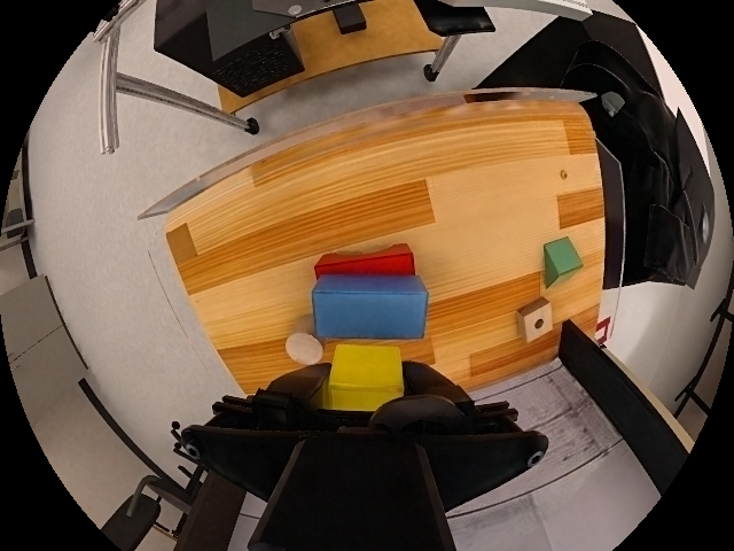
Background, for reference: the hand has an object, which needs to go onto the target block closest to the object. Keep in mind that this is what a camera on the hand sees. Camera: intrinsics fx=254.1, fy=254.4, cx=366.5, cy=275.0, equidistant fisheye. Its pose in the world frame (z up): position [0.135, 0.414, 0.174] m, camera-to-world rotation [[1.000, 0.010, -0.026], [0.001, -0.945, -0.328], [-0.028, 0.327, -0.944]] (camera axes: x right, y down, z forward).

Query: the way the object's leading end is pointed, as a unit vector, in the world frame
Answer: [-0.01, 0.01, -1.00]
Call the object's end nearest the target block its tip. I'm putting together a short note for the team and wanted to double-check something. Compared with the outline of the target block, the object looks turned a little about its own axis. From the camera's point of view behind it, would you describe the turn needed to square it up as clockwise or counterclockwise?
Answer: Counterclockwise
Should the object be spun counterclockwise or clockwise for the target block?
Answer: Counterclockwise
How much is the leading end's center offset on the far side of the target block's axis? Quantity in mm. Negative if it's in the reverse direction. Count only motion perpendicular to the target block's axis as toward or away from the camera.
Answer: 20.7
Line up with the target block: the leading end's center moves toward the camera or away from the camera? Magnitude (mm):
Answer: toward, 20.7 mm
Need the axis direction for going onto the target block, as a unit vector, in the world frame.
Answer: [0.00, 0.00, -1.00]
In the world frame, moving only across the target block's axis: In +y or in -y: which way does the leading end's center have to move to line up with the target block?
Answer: +y
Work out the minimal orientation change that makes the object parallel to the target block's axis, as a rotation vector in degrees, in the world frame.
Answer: [0, 0, 0]
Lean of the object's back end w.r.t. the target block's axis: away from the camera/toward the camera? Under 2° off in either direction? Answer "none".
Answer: none
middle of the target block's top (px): (369,317)
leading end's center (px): (366,366)
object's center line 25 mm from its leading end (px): (365,402)
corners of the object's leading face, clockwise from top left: (336,342), (399,344), (393,387), (338,385)
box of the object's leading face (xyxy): [336, 342, 399, 387]
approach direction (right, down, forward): [0.03, -0.33, 0.94]
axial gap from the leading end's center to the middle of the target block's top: 14.8 mm
